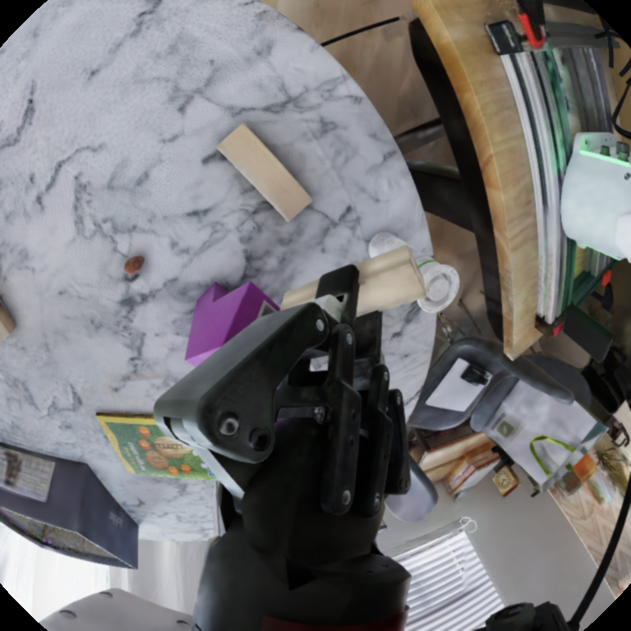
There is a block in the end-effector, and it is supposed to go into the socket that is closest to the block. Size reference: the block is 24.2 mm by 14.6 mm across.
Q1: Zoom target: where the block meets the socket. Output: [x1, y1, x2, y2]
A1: [230, 190, 500, 460]
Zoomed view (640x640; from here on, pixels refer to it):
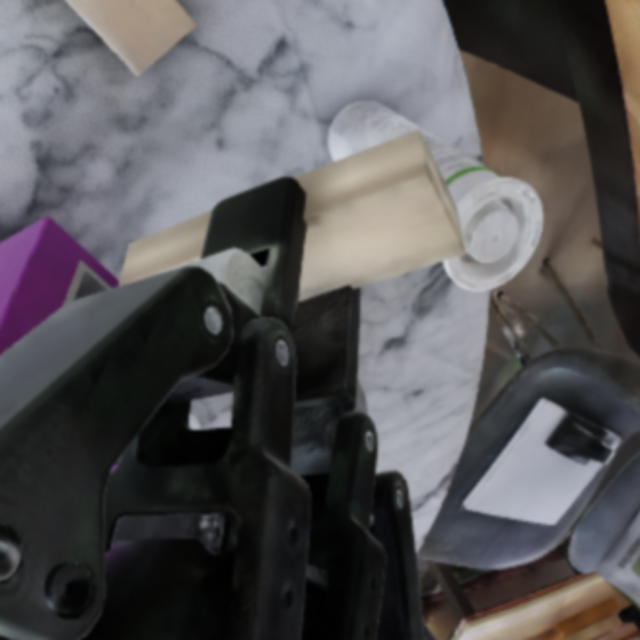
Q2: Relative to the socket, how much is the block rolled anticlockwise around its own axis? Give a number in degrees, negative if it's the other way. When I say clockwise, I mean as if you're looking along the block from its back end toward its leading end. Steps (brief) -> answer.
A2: Across its leading end, its midline runs from (122, 265) to (180, 321)
Matched to the socket, that would run from (123, 263) to (180, 322)
So it's rolled about 2° anticlockwise
Answer: 2
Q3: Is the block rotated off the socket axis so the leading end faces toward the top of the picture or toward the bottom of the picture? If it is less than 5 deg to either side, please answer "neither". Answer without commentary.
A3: neither
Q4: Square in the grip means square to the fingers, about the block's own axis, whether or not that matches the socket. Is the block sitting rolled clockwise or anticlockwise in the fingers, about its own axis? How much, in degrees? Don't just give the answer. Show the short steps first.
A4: Across its leading end, its midline runs from (122, 265) to (180, 321)
Square in the fingers, that would run from (122, 265) to (180, 320)
So it's rolled about 1° clockwise
Answer: clockwise, 1 deg
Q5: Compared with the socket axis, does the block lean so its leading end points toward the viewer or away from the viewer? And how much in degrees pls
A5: toward, 4 deg
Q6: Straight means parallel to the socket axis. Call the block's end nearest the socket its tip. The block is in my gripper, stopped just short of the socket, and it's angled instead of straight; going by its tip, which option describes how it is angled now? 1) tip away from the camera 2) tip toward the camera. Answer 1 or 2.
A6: 2
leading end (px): (152, 294)
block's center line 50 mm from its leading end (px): (336, 229)
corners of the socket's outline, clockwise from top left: (85, 270), (154, 331), (139, 386), (64, 326)
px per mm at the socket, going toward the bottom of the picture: 3.8
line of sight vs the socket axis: 48 deg
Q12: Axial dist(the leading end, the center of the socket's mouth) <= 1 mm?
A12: no
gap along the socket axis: 15.3 mm
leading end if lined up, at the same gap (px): (155, 312)
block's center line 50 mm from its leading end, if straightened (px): (329, 226)
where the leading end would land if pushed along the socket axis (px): (109, 311)
